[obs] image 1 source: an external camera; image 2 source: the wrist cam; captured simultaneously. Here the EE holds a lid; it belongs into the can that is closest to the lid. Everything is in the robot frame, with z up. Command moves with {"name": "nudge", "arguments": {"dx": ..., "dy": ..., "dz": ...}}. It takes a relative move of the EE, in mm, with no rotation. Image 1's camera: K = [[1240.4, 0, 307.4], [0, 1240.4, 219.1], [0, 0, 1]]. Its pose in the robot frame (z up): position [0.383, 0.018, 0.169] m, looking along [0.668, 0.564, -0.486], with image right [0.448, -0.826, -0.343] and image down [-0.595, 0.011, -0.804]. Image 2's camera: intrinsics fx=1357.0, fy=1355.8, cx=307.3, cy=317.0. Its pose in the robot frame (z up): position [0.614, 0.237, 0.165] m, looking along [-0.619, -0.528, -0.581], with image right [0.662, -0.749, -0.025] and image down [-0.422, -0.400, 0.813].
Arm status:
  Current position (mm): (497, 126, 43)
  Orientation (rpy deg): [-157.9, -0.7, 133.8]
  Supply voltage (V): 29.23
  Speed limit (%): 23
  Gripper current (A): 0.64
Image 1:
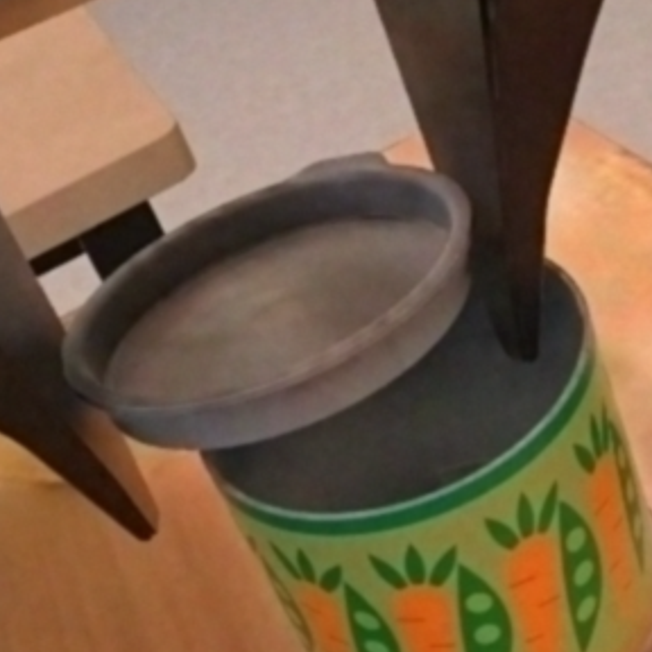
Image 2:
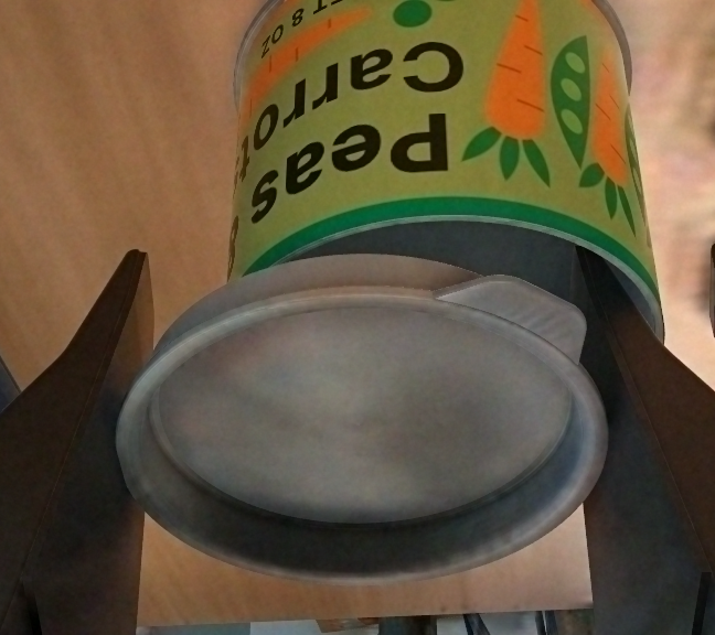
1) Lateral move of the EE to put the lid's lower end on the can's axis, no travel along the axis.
{"name": "nudge", "arguments": {"dx": 5, "dy": -12, "dz": 0}}
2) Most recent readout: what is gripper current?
0.64 A
